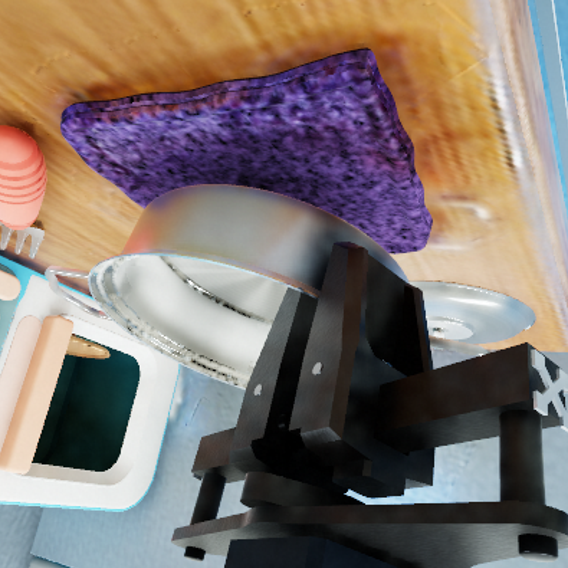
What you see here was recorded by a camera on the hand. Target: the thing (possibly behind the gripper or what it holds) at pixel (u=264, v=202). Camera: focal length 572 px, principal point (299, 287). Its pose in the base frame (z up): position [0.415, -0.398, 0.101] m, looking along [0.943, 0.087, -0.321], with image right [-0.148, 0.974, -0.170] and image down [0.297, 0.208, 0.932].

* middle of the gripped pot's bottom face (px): (276, 268)
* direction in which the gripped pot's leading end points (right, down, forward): [0.29, -0.86, 0.43]
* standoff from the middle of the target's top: 28 mm
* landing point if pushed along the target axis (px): (291, 194)
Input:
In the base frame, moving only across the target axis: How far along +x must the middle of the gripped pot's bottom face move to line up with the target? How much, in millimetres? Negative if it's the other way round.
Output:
11
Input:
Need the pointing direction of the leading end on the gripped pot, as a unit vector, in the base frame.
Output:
[0.11, 0.14, -0.98]
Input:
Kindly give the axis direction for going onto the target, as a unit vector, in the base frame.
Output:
[0.00, 0.00, -1.00]
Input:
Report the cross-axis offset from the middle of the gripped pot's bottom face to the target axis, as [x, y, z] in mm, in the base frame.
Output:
[10.6, -8.6, 0.0]
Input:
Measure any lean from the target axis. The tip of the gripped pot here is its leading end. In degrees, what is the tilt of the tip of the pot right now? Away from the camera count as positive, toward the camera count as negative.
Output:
+6.4°
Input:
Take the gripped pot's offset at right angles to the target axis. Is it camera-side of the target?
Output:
Yes.
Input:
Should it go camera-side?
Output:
No.
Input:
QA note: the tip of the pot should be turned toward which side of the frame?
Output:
Left
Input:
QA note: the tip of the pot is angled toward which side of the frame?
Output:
Right
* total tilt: 10.2°
